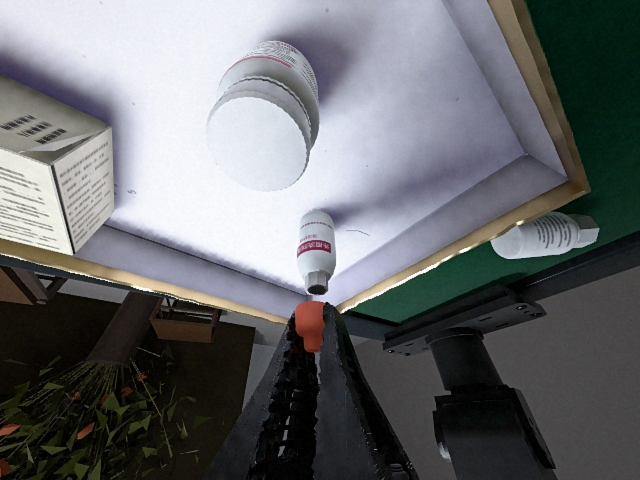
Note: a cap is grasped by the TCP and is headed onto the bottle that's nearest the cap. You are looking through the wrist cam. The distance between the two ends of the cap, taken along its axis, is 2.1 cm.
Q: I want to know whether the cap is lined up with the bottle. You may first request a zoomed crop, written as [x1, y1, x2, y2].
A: [230, 270, 340, 380]
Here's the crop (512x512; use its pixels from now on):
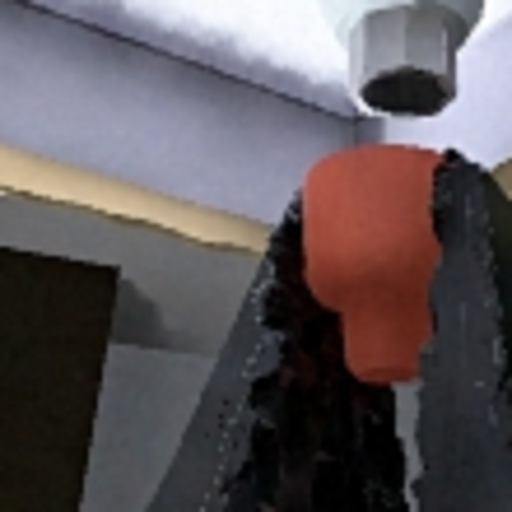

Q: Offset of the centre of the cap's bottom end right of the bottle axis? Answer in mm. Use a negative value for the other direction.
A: -2.2

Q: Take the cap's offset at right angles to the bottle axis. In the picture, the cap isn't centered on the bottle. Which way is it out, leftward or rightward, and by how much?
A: Leftward, 2.2 mm

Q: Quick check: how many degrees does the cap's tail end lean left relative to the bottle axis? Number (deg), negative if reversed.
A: -0.6

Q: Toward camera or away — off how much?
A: 4.7 mm toward the camera.

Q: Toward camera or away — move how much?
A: 4.7 mm away from the camera.
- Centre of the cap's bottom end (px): (385, 179)
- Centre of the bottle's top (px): (402, 95)
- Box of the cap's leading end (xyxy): [304, 143, 466, 210]
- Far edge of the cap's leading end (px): (386, 210)
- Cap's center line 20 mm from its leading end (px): (388, 364)
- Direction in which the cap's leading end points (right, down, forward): [-0.04, -0.76, 0.65]

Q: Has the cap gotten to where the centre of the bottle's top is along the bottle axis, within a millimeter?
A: No
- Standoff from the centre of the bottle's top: 13.4 mm
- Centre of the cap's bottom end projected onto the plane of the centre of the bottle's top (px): (385, 77)
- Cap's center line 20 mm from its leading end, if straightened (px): (386, 363)
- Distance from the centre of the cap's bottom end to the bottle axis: 5.2 mm
